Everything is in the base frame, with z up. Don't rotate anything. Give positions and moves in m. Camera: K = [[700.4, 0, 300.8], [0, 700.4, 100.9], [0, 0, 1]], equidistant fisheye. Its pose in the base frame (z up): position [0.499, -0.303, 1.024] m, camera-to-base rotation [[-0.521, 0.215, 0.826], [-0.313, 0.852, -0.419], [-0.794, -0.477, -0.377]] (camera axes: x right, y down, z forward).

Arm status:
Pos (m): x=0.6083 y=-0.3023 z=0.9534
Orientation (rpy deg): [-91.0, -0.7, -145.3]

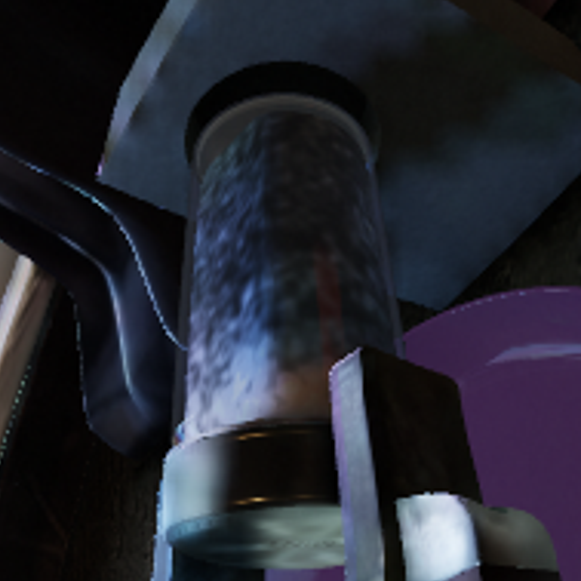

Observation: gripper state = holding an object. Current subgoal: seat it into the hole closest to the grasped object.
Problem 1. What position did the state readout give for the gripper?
x=0.6083 y=-0.3023 z=0.9534

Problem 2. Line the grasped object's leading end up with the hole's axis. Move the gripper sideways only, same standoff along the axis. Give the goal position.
x=0.6082 y=-0.3024 z=0.9531

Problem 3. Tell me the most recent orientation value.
[-91.0, -0.7, -145.3]
